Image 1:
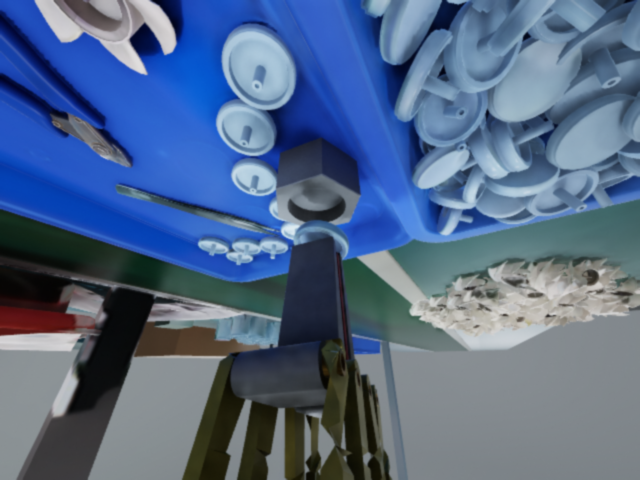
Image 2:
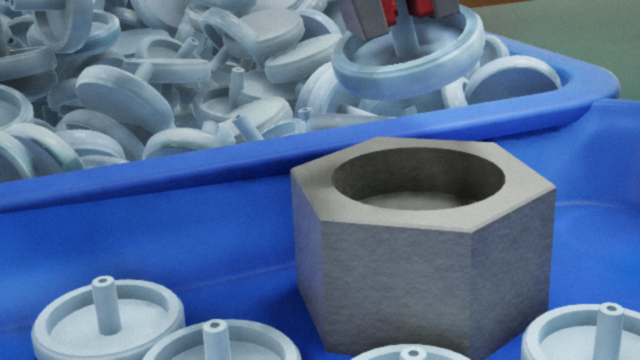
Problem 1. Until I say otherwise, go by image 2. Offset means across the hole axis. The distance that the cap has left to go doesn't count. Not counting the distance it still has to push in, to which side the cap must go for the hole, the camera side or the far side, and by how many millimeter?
To the camera side, 4 mm.
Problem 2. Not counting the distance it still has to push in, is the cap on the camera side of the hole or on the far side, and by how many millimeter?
On the far side, 4 mm.
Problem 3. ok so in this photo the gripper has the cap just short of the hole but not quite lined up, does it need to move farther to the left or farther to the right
farther to the right
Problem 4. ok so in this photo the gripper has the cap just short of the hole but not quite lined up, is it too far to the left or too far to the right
too far to the left
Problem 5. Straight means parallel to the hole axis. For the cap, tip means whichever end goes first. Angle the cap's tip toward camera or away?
toward
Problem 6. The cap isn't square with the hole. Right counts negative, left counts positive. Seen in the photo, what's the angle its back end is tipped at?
13°
